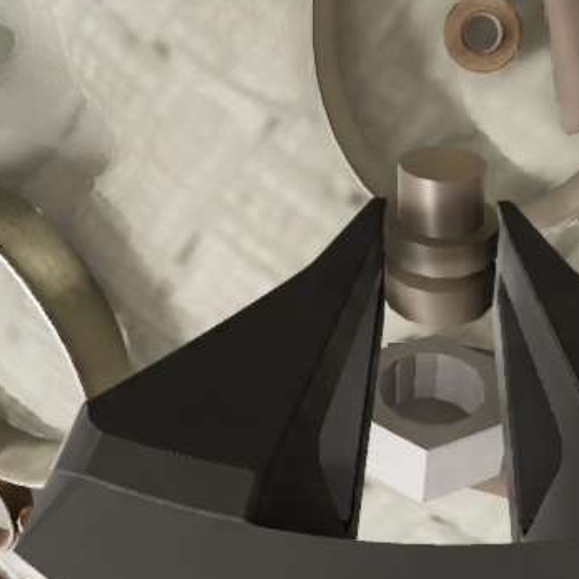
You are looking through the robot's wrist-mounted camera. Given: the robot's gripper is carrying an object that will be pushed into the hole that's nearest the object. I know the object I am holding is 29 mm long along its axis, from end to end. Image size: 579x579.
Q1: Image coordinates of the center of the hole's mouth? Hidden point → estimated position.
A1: (431, 386)
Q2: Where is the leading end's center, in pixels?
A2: (438, 293)
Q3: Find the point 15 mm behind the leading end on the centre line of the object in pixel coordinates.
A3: (441, 230)
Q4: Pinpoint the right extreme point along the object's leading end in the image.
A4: (494, 295)
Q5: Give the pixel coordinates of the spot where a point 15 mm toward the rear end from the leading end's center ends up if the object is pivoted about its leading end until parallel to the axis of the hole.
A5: (443, 231)
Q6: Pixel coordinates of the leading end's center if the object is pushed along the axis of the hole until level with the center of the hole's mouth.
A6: (430, 399)
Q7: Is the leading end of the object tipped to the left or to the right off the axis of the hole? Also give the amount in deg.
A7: Right, 1 deg
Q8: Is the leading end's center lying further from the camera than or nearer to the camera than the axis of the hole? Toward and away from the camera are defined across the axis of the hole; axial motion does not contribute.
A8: Nearer
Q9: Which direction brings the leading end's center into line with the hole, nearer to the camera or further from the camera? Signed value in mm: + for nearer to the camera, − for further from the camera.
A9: -4.2
